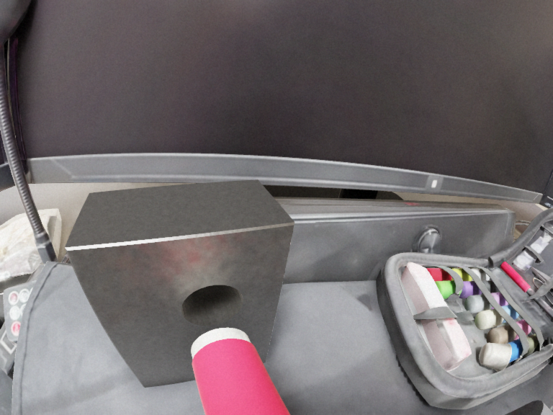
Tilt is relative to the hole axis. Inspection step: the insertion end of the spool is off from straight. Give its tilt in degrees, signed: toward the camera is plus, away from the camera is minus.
-9°
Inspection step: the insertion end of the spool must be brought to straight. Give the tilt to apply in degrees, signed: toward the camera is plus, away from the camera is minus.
9°
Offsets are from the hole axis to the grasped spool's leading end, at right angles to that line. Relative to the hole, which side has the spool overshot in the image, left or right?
Left
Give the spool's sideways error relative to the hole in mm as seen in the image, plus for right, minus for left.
-2 mm
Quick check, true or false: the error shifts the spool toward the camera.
True
